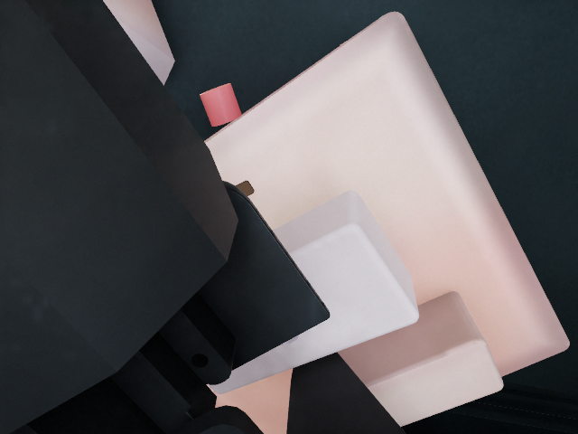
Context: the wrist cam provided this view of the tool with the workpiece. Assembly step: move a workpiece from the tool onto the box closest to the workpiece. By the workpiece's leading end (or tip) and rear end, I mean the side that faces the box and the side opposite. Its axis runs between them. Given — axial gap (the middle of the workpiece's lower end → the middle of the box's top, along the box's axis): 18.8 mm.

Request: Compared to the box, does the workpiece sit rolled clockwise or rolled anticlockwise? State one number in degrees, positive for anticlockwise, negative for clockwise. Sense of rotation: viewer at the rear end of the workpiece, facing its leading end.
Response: 0
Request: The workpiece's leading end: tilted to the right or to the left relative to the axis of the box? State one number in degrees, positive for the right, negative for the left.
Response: 2
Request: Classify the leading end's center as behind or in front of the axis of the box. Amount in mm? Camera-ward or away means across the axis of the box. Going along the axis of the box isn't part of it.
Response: in front, 17 mm
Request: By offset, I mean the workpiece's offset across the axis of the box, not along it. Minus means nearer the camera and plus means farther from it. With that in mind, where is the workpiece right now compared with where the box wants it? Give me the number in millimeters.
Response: -17 mm
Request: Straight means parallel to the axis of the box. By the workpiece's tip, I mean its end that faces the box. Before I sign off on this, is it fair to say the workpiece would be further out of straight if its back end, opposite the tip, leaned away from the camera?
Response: Yes
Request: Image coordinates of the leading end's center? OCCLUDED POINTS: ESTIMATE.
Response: [284, 279]
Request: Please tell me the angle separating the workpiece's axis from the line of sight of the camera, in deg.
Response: 40°
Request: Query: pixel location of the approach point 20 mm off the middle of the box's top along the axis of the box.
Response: [316, 325]
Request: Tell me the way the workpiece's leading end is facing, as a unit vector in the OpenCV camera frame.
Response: [0.10, -0.51, 0.85]
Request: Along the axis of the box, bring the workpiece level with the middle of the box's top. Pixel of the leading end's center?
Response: [287, 255]
